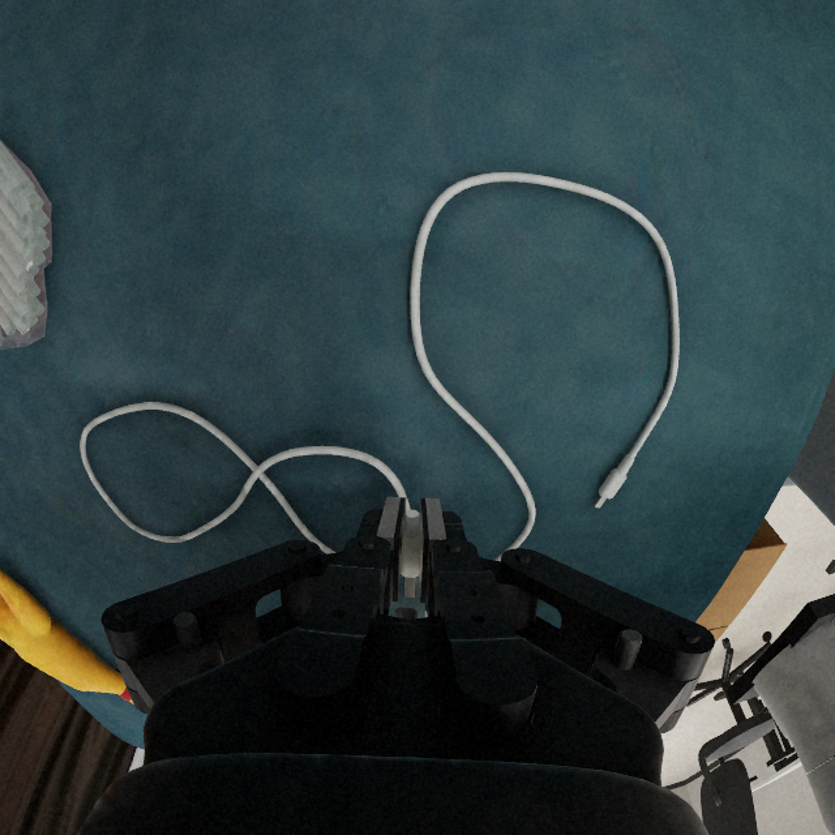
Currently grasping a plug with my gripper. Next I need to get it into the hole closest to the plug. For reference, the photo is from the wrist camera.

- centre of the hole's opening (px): [406, 625]
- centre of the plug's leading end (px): [409, 584]
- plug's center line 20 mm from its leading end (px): [411, 549]
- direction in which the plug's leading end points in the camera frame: [-0.03, 0.88, 0.48]
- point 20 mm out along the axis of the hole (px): [410, 594]
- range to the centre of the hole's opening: 17.3 cm
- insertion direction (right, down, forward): [-0.11, 0.88, 0.47]
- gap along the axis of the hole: 13.9 mm
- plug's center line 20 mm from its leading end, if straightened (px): [415, 549]
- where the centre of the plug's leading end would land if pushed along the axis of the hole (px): [406, 606]
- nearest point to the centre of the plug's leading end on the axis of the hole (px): [409, 604]
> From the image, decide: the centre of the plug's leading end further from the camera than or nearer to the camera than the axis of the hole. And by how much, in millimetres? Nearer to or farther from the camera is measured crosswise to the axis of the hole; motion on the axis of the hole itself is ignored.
9.5 mm further
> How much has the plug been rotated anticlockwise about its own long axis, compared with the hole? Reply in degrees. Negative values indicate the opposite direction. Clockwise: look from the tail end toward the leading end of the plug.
-1.2
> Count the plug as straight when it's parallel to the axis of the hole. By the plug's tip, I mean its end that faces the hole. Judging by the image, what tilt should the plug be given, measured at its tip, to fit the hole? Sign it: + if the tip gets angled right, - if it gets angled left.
-4.0°
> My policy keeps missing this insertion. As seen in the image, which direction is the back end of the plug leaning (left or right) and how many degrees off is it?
Left, 4.0 degrees
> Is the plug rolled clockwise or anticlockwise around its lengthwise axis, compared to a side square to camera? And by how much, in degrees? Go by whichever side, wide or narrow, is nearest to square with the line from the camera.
0.4° clockwise
